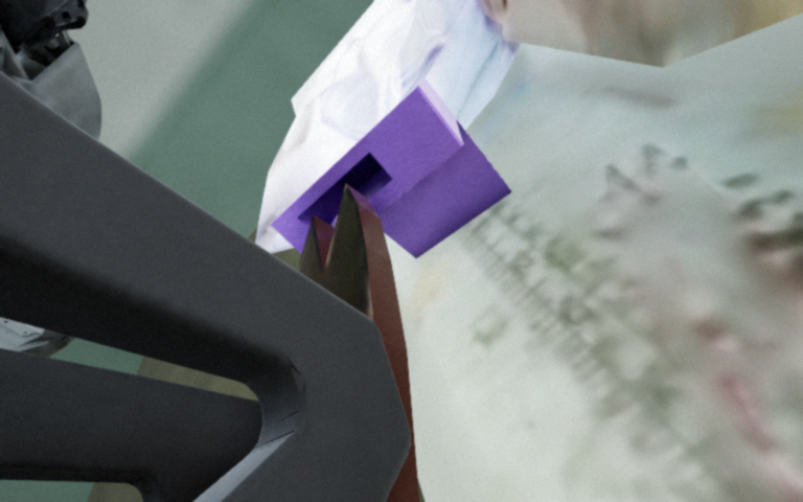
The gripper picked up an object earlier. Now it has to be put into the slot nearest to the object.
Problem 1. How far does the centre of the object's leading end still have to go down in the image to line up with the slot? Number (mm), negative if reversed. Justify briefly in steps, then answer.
Leading end at (339, 205), slot at (343, 199)
Gap along the axis ≈ 3.5 mm
Pushed straight in, it lands at (343, 199)
Its miss has a component of 0.8 px down in the image
Scale that way ≈ 4.19 px/mm
Offset = 0.8 / 4.19 = 0.2 mm
So: -0.2
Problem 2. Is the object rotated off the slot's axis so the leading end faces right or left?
left
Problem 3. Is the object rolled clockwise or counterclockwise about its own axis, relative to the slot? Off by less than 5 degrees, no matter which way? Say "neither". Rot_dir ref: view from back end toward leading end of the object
neither
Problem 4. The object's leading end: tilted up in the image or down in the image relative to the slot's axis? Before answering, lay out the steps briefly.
Leading end at (339, 205)
20 mm back along its center line: (337, 276)
If it were straight, that would be at (310, 246)
The difference has a component of 32.9 px down in the image
At about 5.01 px/mm, that's 32.9 / 5.01 = 6.6 mm
Its back end leans asin(6.6 / 20) = 19° that way, so its leading end points up in the image
So: up
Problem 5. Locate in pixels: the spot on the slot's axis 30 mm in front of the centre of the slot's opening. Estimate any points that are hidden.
(296, 264)
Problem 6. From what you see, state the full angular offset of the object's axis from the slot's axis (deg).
22
